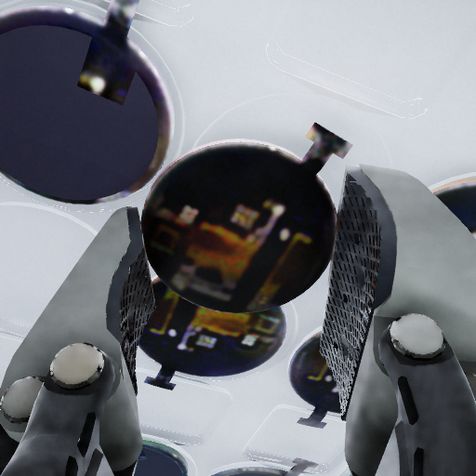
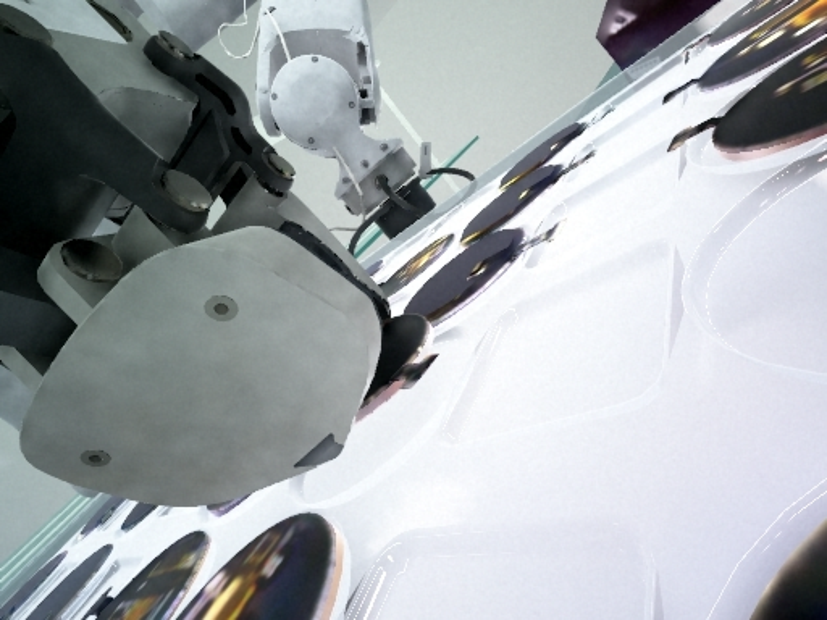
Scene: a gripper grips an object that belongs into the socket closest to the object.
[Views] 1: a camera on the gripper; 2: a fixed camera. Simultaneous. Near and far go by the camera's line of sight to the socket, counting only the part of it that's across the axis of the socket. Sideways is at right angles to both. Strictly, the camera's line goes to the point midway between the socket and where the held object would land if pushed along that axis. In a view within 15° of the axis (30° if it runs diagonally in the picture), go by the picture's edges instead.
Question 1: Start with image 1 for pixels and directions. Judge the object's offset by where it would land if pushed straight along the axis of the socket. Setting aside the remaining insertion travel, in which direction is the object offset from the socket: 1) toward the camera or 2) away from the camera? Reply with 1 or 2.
2
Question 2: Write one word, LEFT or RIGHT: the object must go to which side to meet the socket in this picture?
RIGHT
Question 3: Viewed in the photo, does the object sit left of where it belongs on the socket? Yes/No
Yes
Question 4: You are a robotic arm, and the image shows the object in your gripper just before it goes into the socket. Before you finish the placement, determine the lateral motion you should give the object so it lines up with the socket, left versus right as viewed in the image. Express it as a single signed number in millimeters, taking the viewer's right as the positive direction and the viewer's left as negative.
+11.8 mm
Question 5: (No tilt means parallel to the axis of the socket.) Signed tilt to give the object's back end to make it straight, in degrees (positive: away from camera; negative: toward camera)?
+8°
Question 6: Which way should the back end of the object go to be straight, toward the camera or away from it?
Away from the camera, by 8°.
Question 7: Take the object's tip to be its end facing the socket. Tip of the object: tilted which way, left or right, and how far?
2° to the left
